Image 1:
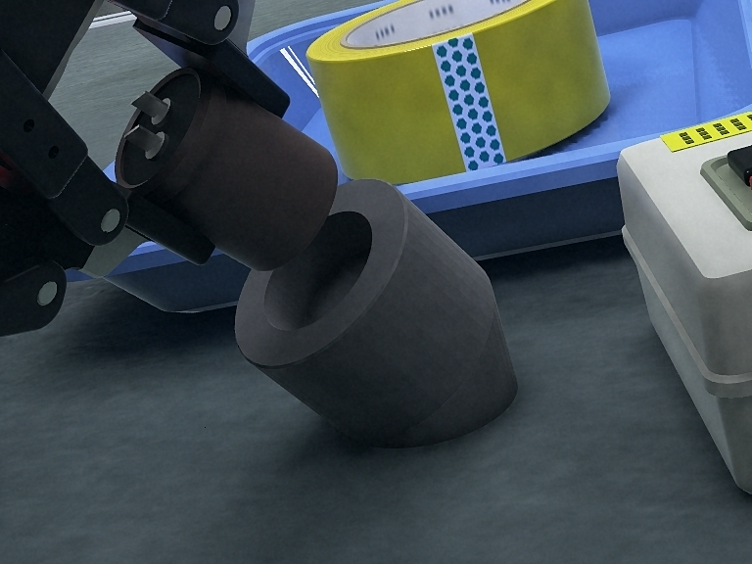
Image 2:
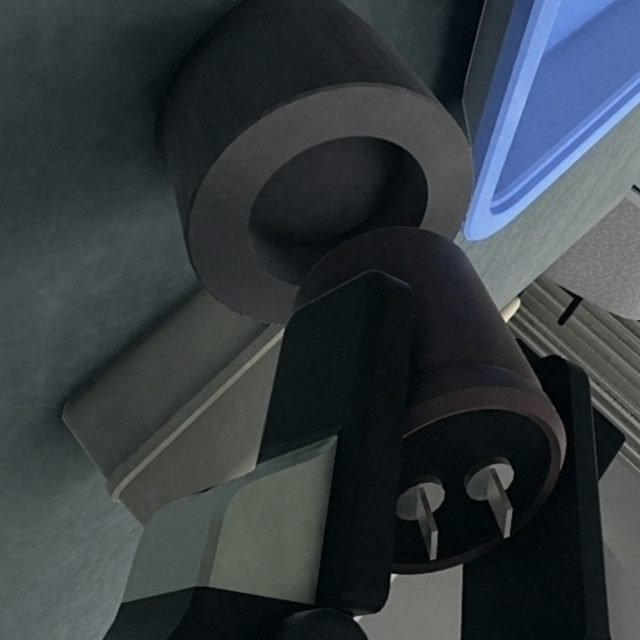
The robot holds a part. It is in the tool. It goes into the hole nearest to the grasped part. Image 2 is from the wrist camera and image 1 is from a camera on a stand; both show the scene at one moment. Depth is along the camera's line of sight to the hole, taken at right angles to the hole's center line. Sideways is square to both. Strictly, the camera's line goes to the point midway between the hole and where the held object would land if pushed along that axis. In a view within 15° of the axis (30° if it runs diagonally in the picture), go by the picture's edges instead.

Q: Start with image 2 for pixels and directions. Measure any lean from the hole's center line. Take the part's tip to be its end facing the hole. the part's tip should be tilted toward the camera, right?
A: yes
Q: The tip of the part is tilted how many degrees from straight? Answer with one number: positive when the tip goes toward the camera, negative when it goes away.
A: -7°
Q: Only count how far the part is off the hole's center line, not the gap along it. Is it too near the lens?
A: No
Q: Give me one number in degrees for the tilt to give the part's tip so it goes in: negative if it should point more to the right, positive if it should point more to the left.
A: +4°
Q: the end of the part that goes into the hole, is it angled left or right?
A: right
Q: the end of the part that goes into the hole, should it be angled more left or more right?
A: left
